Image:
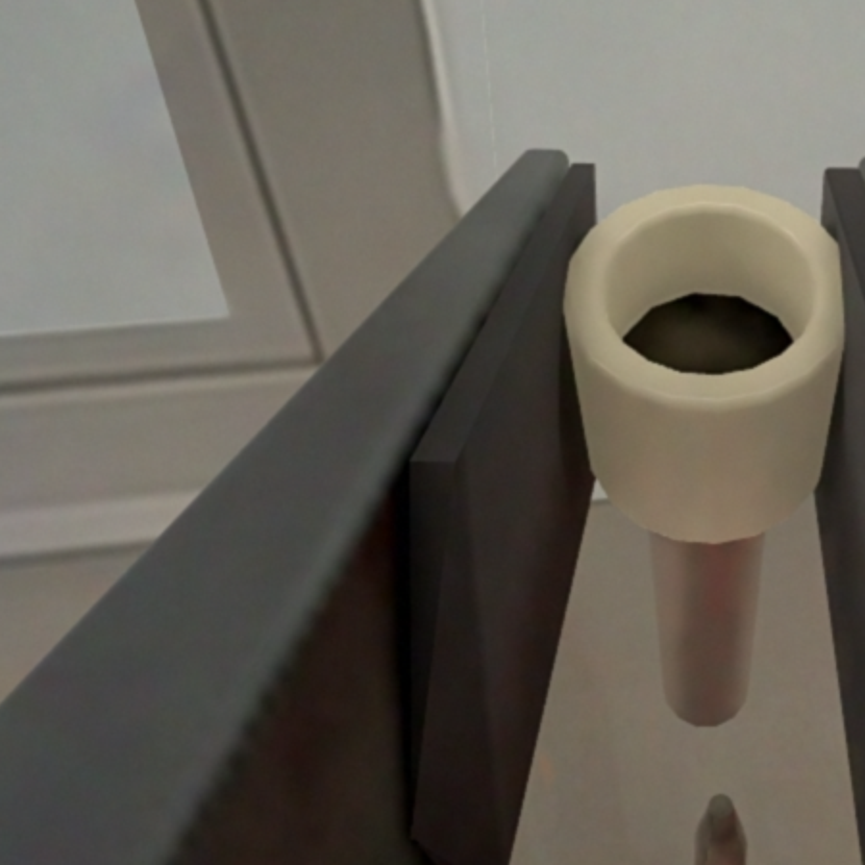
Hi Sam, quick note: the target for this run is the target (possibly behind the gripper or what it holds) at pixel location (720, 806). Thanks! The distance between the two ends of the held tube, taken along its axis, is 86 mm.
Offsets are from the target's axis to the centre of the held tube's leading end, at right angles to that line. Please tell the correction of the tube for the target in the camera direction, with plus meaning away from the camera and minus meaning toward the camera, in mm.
-2.1 mm
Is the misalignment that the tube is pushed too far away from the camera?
Yes
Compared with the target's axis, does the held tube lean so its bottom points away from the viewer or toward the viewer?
away
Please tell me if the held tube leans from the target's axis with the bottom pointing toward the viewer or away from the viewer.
away
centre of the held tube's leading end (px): [705, 683]
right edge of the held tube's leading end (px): [749, 684]
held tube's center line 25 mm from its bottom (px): [706, 613]
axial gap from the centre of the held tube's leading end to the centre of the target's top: 31.3 mm
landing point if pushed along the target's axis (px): [705, 793]
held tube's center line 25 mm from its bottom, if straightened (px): [705, 571]
